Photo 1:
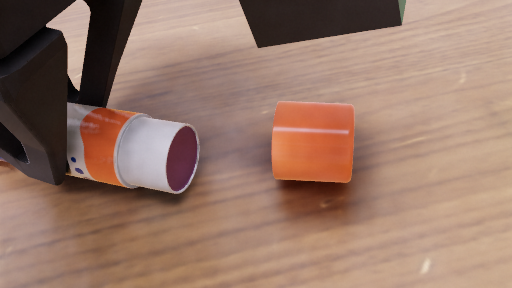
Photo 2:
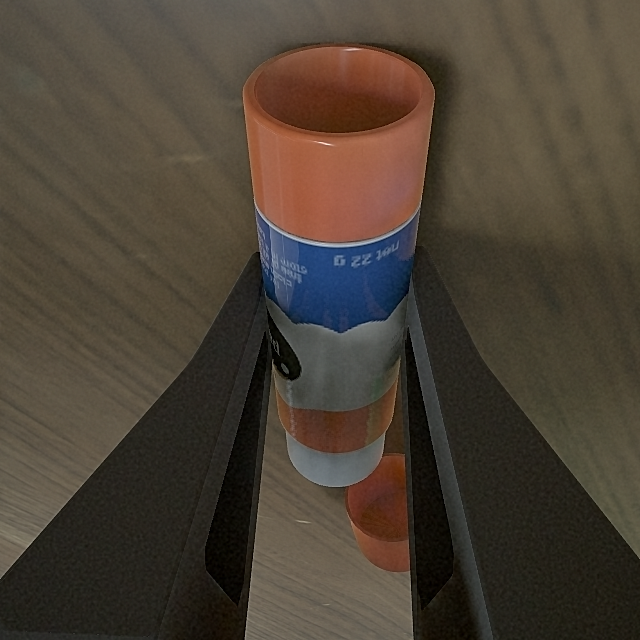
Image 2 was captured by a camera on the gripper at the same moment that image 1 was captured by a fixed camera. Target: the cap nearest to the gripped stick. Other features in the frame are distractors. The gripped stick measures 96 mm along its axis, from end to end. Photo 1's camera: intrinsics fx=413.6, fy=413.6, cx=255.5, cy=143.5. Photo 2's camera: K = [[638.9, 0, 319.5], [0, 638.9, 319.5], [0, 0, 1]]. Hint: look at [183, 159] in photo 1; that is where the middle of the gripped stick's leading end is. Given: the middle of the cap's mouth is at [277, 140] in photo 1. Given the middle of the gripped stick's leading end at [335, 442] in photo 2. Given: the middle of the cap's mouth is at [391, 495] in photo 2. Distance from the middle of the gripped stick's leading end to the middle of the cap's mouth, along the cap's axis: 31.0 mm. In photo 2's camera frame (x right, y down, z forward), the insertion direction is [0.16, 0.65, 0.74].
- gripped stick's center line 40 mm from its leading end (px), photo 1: [88, 141]
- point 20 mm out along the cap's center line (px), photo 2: [385, 460]
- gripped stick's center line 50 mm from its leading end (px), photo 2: [336, 309]
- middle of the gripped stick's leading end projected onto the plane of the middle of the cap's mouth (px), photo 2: [350, 497]
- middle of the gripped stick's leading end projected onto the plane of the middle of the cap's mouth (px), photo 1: [273, 164]
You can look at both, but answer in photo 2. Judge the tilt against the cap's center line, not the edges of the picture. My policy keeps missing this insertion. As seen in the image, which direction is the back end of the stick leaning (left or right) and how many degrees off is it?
Right, 8.3 degrees
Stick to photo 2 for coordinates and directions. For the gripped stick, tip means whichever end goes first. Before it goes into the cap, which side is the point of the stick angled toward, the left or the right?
It's angled toward the left.
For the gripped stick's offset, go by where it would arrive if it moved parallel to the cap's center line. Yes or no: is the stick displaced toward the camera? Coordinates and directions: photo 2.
No
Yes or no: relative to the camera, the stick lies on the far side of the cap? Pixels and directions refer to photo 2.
Yes
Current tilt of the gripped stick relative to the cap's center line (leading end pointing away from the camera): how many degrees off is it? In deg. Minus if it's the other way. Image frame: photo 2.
1.4
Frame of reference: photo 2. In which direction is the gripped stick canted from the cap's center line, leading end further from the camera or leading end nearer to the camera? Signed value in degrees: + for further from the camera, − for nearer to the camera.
1.4
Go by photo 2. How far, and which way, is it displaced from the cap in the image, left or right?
11.6 mm left
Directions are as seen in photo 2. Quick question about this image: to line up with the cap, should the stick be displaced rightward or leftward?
It should be displaced rightward.
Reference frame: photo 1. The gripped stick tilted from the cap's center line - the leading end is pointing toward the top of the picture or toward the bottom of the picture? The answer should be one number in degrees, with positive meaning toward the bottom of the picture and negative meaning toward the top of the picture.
5.9
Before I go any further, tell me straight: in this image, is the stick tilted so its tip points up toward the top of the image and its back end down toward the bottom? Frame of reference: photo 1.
No
